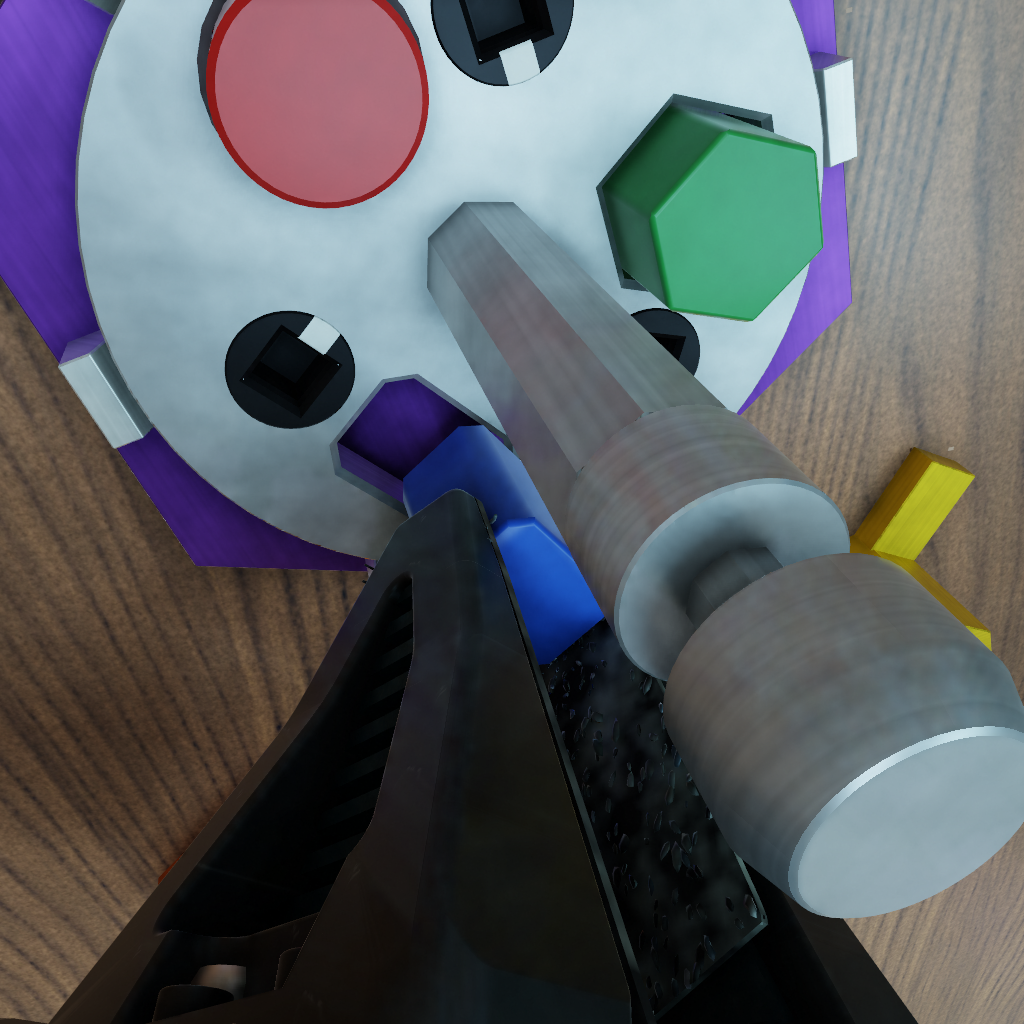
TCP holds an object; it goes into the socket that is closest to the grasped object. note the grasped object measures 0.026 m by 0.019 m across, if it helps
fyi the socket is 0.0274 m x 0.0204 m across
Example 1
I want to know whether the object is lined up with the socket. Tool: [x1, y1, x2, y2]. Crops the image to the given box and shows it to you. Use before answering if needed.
[260, 260, 760, 760]
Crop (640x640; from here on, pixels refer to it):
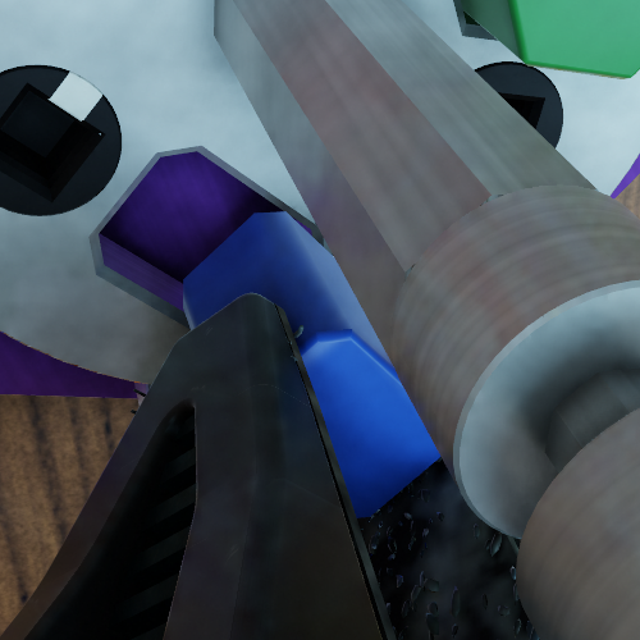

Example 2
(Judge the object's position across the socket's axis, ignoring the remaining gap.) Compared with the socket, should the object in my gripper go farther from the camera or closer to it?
It should go closer to the camera.

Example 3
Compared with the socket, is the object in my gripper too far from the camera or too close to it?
It's too far from the camera.

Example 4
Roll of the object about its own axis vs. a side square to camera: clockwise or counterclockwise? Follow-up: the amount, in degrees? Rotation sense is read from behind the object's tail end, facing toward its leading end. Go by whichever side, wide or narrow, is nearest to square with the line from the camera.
19° counterclockwise

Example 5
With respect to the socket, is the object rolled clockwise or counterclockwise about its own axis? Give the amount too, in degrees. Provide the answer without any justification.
8° clockwise

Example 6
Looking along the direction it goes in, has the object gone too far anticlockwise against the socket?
No

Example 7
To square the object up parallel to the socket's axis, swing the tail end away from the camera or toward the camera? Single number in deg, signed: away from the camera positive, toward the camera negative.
+1

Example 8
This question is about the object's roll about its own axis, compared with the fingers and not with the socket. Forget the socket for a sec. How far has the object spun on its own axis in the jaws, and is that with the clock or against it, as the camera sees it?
8 degrees with the clock

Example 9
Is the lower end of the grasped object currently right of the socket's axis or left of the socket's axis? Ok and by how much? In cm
0.64 cm right

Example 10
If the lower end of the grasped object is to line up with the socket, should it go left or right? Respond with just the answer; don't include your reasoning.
Left

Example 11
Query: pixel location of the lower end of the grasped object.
[280, 298]

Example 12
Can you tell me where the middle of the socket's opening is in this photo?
[211, 251]

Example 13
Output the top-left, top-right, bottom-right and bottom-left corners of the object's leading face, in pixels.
[166, 290], [269, 194], [387, 306], [290, 391]

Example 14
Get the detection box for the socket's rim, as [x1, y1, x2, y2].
[94, 151, 320, 340]

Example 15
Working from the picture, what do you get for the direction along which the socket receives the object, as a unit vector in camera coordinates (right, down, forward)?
[-0.25, -0.53, 0.81]

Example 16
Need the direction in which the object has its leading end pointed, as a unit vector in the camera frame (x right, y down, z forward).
[-0.27, -0.51, 0.82]

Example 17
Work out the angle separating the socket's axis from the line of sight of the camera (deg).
31

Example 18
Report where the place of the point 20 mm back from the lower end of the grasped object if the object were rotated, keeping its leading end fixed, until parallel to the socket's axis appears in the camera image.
[316, 381]
